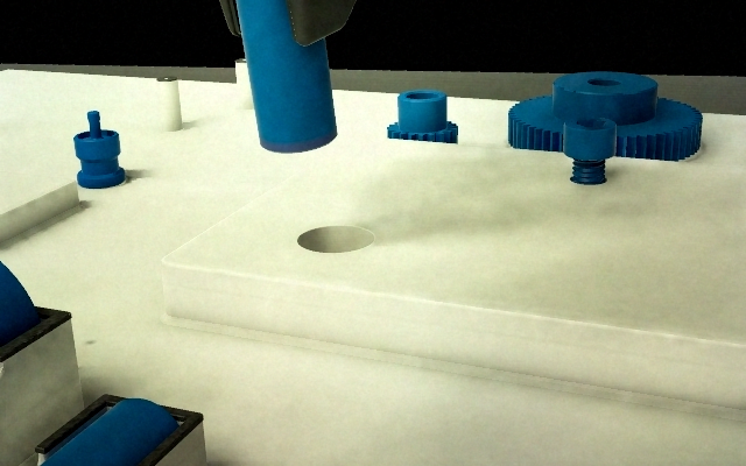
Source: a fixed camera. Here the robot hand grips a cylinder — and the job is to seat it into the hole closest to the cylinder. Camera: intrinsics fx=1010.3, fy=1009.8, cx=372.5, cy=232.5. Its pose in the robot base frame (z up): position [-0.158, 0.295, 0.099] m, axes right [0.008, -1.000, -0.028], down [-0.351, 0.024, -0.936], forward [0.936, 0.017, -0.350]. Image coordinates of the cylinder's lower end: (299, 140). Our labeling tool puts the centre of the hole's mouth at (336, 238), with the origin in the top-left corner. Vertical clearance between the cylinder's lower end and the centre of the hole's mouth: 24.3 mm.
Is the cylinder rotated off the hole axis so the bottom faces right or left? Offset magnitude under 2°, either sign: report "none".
right
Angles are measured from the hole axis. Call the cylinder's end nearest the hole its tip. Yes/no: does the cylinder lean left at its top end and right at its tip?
yes
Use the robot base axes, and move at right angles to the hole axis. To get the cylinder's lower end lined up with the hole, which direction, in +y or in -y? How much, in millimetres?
-y, 6 mm
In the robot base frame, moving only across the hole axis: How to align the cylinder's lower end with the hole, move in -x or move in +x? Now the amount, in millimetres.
+x, 7 mm
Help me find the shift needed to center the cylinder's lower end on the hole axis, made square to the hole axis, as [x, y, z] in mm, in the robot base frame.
[7.0, -6.3, 0.0]
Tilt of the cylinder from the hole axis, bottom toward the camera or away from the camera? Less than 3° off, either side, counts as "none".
away
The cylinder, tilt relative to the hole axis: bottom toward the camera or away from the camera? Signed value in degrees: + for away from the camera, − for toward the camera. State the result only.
+4
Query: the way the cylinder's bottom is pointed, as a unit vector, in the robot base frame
[0.08, -0.08, -0.99]
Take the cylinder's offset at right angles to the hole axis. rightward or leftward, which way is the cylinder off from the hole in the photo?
leftward
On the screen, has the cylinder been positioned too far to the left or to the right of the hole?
It has been positioned too far to the left.
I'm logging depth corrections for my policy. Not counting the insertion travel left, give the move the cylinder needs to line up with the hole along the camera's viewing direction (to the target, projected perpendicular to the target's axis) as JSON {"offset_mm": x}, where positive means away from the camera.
{"offset_mm": 7}
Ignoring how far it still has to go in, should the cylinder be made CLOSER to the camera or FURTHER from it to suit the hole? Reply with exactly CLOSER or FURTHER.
FURTHER
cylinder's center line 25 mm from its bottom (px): (281, 19)
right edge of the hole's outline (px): (374, 236)
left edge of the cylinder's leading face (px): (260, 145)
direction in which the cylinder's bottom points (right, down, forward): [0.11, 0.90, 0.42]
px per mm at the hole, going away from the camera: 1.6
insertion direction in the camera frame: [0.03, 0.94, 0.35]
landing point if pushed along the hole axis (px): (305, 250)
